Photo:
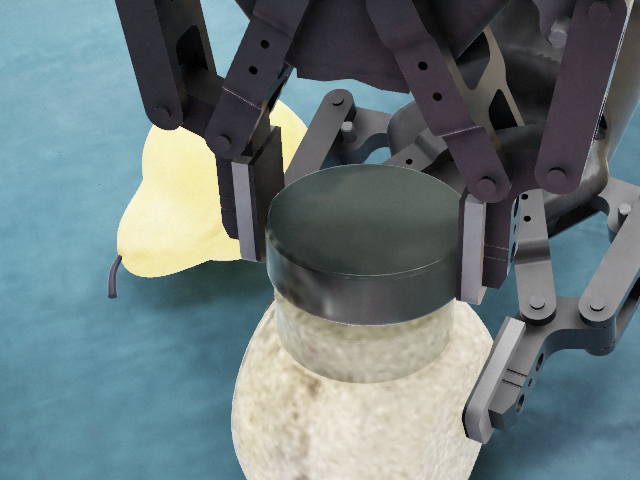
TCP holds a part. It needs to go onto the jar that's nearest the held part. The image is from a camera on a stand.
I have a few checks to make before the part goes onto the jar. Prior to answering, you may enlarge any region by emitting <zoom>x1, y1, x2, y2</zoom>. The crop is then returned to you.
<zoom>170, 110, 480, 420</zoom>
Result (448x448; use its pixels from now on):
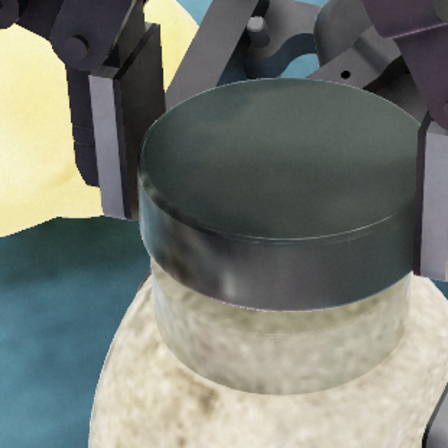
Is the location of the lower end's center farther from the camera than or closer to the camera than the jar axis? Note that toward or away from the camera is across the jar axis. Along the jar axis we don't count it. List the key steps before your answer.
Lower end at (286, 223), jar at (281, 245)
Gap along the axis ≈ 4.9 mm
Pushed straight on, it lands at (286, 241)
Its miss has a component of 3.9 px farther from the camera
Scale that way ≈ 3.14 px/mm
Offset = 3.9 / 3.14 = 1.2 mm
So: Farther
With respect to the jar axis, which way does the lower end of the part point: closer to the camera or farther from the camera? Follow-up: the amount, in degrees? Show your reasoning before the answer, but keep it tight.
If it were straight, the part would be seen about 50° from end-on
It's seen about 54° from end-on
Its upper end leans 54 - 50 = 4° farther from the camera, so its lower end points closer to the camera
So: 4° closer
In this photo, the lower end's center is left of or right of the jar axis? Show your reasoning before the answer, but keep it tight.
Lower end at (286, 223), jar at (281, 245)
Gap along the axis ≈ 4.9 mm
Pushed straight on, it lands at (286, 241)
Its miss has a component of 5.2 px right
Scale that way ≈ 4.79 px/mm
Offset = 5.2 / 4.79 = 1.1 mm
So: Right
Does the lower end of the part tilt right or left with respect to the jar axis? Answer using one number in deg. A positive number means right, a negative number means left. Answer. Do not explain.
-1
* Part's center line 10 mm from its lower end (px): (286, 184)
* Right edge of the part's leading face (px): (432, 224)
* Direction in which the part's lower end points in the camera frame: [0.01, 0.82, 0.57]
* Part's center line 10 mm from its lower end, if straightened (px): (285, 186)
